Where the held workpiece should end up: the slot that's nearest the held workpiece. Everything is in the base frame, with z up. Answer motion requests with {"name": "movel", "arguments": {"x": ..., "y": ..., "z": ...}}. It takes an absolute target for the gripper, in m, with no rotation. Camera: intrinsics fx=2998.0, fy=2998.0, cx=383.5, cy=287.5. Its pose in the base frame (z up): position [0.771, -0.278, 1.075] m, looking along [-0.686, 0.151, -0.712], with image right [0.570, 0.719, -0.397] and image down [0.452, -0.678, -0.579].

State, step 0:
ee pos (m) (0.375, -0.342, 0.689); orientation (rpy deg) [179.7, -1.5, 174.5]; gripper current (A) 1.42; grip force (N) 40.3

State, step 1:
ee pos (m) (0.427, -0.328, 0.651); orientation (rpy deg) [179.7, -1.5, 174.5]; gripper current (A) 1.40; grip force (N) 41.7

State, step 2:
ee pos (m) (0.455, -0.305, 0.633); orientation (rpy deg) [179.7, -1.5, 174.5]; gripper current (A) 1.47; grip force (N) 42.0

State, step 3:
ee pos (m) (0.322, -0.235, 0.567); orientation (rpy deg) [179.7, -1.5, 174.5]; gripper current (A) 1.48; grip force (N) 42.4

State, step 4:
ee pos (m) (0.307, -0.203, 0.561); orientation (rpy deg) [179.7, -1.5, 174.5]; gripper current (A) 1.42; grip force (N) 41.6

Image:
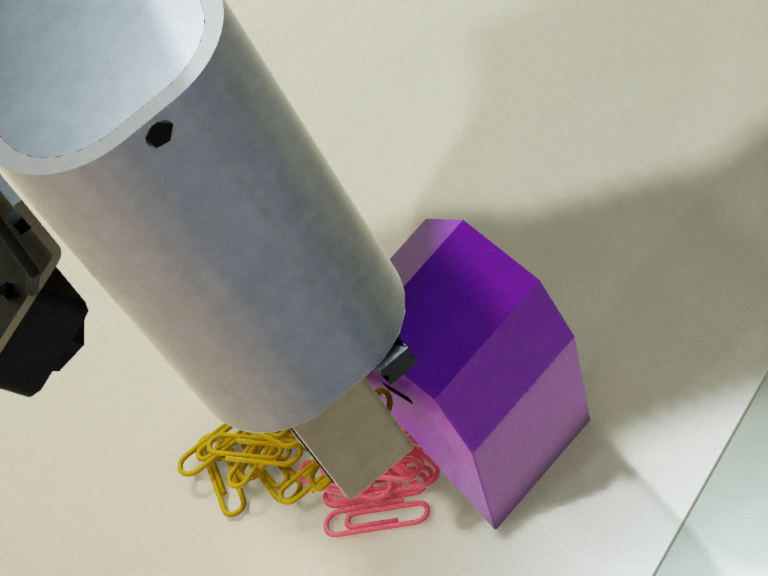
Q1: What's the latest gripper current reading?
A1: 1.42 A

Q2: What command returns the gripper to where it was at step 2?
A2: {"name": "movel", "arguments": {"x": 0.455, "y": -0.305, "z": 0.633}}
